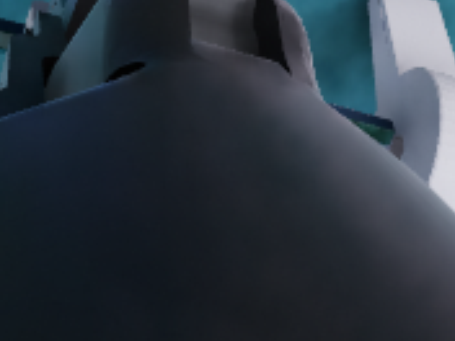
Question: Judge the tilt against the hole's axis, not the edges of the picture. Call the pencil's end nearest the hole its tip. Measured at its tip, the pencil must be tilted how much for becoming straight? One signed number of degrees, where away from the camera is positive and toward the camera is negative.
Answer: -9°
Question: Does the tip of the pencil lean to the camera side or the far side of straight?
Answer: It leans to the far side, by 9°.
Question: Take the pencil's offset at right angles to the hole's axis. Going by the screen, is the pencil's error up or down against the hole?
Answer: The error is up on the screen.
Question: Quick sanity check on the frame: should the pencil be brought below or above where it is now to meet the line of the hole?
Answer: Below
